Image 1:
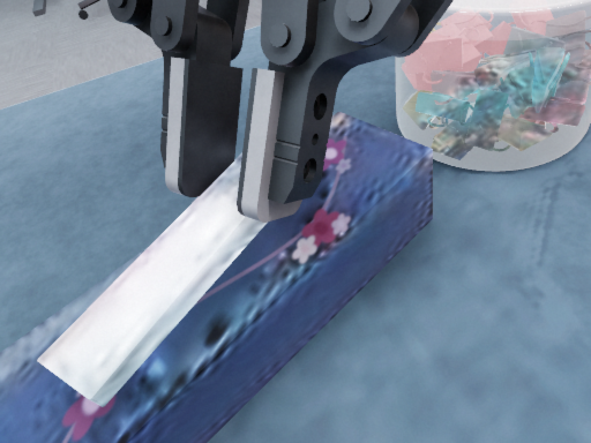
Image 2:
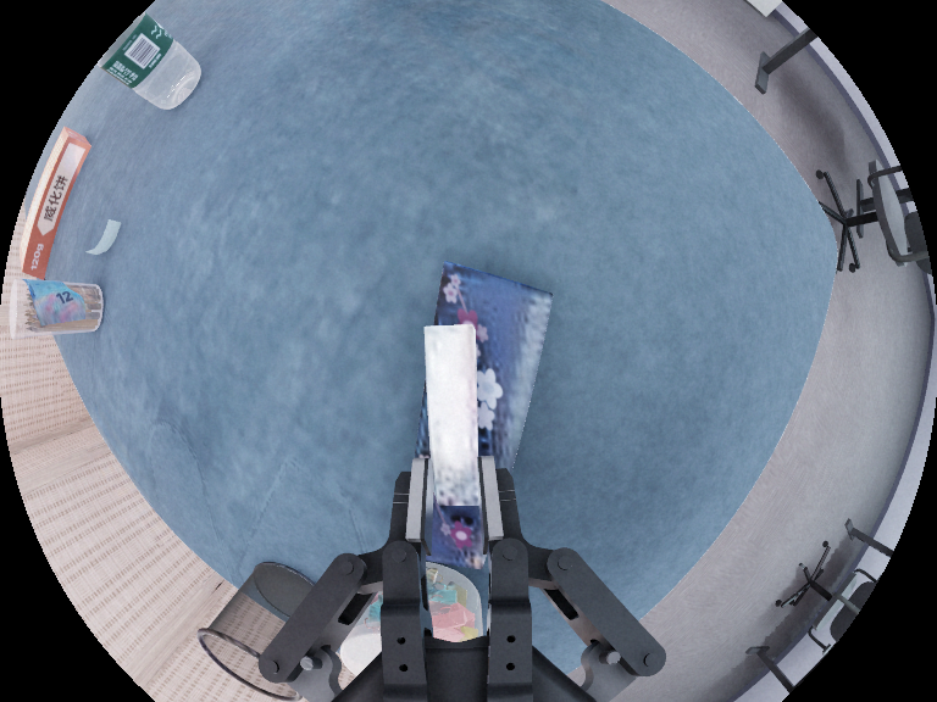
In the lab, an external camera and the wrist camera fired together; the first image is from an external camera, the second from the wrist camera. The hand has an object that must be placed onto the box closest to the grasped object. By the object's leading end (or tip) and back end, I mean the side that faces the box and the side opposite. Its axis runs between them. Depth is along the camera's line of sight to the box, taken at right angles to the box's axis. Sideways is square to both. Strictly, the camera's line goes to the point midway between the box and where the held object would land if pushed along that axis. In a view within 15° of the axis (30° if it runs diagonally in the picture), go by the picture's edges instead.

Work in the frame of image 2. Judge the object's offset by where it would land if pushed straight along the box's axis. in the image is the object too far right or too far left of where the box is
too far left
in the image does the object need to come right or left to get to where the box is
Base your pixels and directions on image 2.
right
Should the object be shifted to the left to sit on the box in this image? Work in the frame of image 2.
No
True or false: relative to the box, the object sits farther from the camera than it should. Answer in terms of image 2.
False
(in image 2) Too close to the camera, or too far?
Too close.
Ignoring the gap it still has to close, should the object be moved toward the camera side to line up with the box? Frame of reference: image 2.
No
